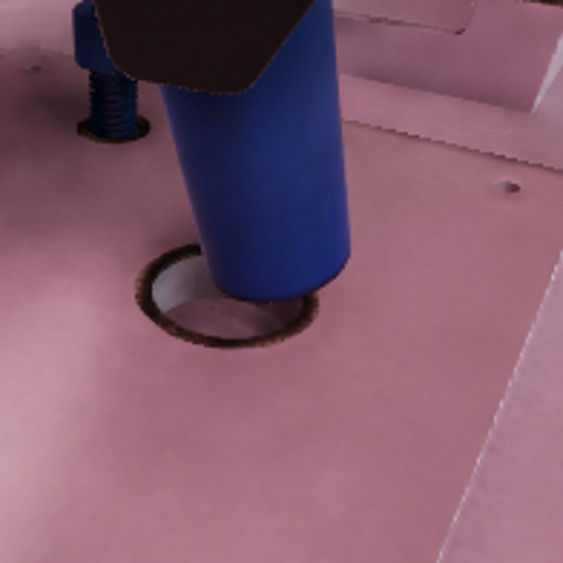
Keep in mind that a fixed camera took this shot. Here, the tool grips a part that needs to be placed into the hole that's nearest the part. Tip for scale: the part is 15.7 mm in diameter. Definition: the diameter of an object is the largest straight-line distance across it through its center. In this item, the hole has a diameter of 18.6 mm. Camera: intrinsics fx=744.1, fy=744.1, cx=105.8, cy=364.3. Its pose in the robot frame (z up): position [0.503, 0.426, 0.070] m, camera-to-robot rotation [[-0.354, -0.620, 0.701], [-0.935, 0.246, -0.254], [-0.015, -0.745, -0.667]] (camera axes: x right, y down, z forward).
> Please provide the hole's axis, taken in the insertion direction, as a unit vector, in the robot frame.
[0.00, 0.00, -1.00]

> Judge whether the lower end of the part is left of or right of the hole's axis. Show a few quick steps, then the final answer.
Bottom at [277, 256], hole at [226, 290]
Gap along the axis ≈ 8.6 mm
Pushed straight in, it lands at [267, 317]
Its miss has a component of 43.8 px right
Scale that way ≈ 8.38 px/mm
Offset = 43.8 / 8.38 = 5.2 mm
So: right

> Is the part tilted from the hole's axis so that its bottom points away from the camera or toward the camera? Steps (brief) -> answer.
If it were straight, the part would be seen about 57° from end-on
It's seen about 49° from end-on
Its rear end leans 57 - 49 = 8° toward the camera, so its bottom points away from the camera
So: away

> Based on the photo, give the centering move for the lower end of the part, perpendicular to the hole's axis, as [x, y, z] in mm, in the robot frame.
[6.5, 2.0, 0.0]

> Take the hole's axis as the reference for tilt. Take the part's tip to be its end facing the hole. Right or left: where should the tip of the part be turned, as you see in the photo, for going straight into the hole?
left

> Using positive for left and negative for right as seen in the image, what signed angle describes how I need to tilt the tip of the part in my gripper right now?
14°

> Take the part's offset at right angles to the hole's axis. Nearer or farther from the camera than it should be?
nearer

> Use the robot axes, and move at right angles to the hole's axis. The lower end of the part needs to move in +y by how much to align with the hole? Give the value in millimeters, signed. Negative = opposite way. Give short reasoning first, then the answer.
Move right ≈ -5.2 mm, along [-0.55, -0.84, 0.00]
Move away from the camera ≈ 4.4 mm, along [0.84, -0.55, 0.00]
y: -5.2 × -0.84 + 4.4 × -0.55 = 1.9 mm
So: +1.9
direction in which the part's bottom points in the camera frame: [0.29, 0.65, 0.70]
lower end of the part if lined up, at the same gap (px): [233, 231]
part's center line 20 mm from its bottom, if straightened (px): [307, 75]
